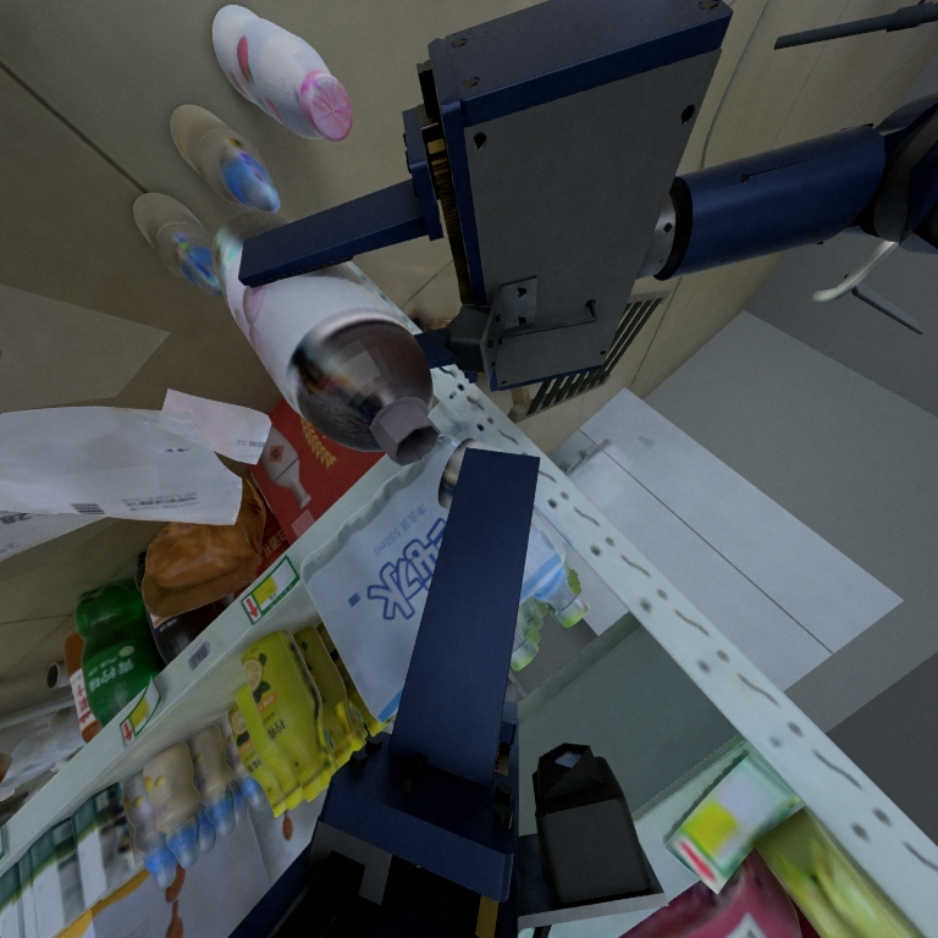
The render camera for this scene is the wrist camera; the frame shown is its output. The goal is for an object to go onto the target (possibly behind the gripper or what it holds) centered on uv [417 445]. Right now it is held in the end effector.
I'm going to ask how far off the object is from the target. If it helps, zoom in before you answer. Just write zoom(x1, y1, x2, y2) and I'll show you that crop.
zoom(320, 350, 500, 530)
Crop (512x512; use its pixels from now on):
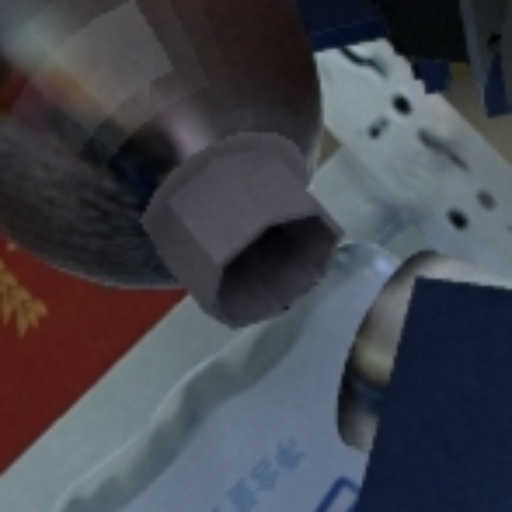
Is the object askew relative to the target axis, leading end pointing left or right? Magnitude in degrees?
24° left
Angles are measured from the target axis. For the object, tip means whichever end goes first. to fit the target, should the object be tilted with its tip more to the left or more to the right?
right
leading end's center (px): [395, 349]
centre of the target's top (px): [277, 270]
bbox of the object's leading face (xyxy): [336, 249, 446, 447]
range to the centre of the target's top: 14.5 cm
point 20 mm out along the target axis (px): [349, 359]
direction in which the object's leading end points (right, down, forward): [-0.87, -0.37, 0.33]
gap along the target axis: 24 mm
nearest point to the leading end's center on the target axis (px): [365, 378]
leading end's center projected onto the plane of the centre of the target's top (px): [304, 243]
